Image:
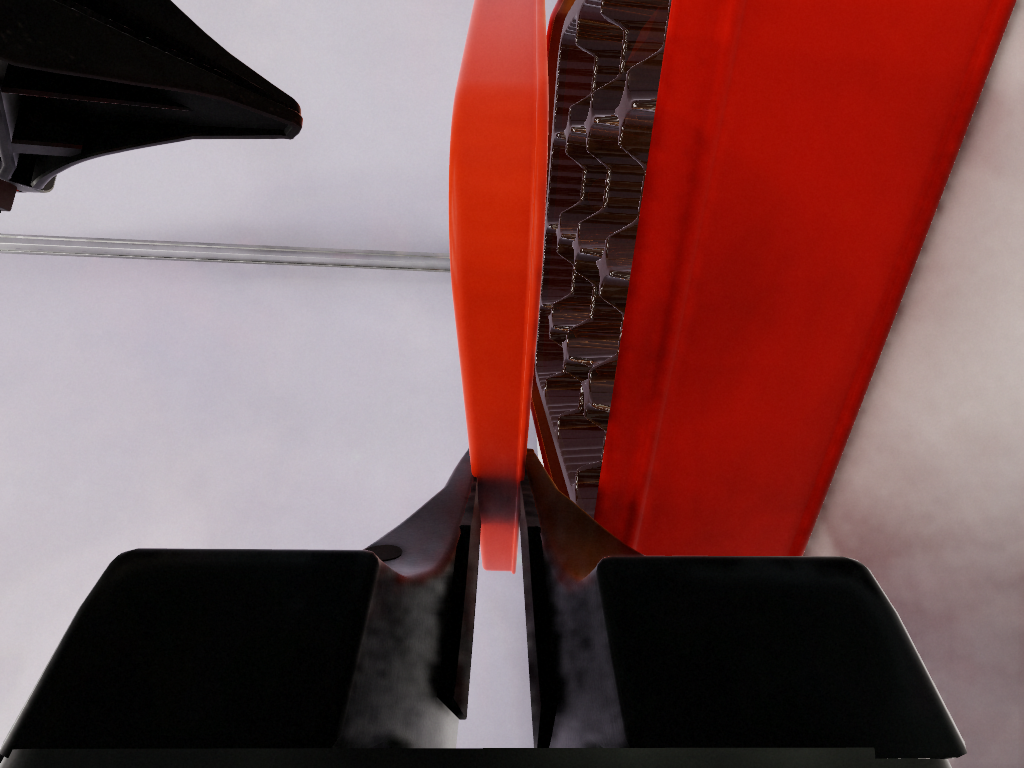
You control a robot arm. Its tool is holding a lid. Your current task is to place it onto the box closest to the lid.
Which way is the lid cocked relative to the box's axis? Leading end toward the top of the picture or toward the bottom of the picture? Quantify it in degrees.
up, 1°

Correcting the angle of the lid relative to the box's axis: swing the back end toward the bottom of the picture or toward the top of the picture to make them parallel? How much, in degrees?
up, 1°

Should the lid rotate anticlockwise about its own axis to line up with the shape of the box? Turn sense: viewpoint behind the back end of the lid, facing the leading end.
yes

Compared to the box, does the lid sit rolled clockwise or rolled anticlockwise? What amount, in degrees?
clockwise, 30°

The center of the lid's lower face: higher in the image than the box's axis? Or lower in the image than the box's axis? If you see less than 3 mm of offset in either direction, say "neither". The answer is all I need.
lower

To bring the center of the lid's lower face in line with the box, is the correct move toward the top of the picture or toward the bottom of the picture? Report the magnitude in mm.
up, 7 mm

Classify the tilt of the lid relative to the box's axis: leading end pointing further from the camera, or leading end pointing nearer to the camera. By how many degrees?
nearer, 5°

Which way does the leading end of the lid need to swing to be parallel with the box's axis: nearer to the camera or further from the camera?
further

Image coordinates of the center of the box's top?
(558, 247)

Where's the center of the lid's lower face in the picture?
(525, 265)

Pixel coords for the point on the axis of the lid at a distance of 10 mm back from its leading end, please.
(499, 265)

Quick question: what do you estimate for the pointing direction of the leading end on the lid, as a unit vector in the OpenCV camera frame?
[1.00, 0.03, 0.00]

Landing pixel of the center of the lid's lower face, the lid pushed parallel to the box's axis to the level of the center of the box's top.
(557, 267)
